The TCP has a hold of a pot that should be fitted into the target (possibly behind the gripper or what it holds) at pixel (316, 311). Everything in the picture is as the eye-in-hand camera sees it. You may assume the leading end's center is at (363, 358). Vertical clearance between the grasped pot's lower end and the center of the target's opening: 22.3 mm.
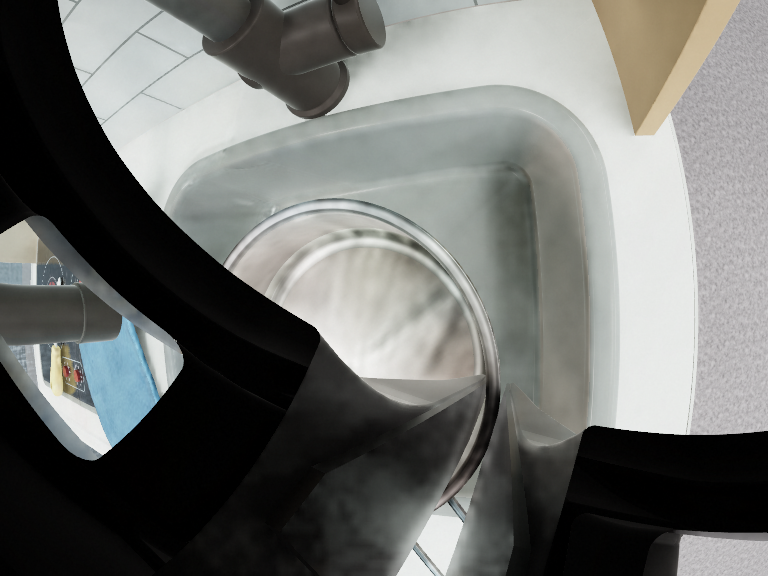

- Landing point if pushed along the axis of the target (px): (387, 349)
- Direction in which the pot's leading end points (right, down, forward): [0.39, 0.00, 0.92]
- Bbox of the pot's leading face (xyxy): [267, 234, 488, 471]
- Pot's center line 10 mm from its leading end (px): (349, 364)
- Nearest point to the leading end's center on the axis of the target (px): (285, 314)
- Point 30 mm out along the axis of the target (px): (273, 315)
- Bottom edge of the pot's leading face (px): (389, 471)
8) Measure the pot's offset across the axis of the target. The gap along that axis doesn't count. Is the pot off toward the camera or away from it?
toward
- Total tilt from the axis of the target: 0°
